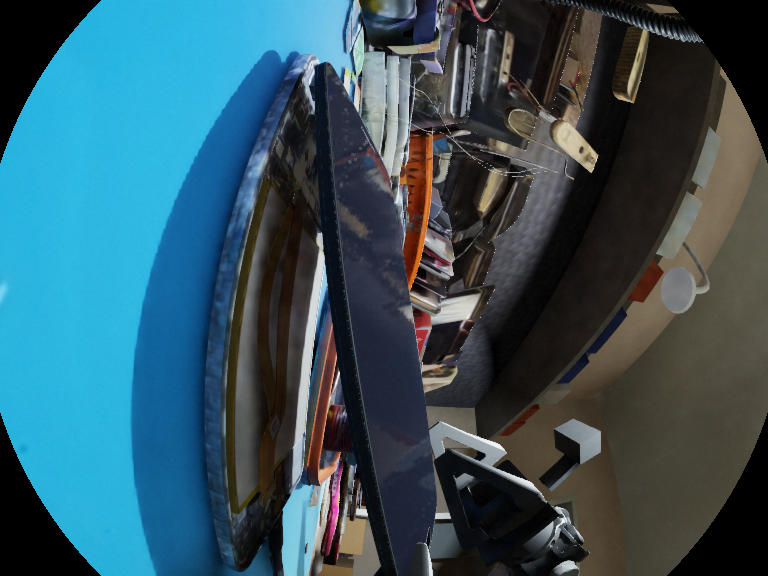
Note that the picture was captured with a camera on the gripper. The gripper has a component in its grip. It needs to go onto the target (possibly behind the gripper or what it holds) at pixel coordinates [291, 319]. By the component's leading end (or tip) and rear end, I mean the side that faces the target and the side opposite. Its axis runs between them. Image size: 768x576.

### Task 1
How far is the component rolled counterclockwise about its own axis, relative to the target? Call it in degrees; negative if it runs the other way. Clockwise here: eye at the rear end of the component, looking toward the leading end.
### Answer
3
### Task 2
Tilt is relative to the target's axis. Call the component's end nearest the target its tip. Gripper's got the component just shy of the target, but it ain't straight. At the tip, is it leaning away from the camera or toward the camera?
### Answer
Away
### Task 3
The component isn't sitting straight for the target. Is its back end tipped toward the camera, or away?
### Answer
Toward
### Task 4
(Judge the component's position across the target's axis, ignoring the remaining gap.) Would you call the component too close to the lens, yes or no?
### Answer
Yes
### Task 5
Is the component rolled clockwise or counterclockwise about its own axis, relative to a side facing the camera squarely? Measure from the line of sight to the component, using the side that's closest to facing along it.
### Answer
Counterclockwise
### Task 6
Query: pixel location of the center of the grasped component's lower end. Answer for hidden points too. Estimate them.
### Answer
(388, 359)
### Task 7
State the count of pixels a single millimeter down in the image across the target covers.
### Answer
3.0
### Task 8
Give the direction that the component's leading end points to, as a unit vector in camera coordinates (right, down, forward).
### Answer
[-0.96, 0.17, 0.22]
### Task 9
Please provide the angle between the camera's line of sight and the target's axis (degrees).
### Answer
71
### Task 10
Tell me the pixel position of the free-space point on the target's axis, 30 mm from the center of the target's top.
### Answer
(380, 331)
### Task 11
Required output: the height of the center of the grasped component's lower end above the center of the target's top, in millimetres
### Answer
33.4
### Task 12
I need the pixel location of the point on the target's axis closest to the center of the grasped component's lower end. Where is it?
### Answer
(391, 332)
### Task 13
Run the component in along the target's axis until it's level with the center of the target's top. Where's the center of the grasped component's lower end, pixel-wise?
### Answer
(282, 344)
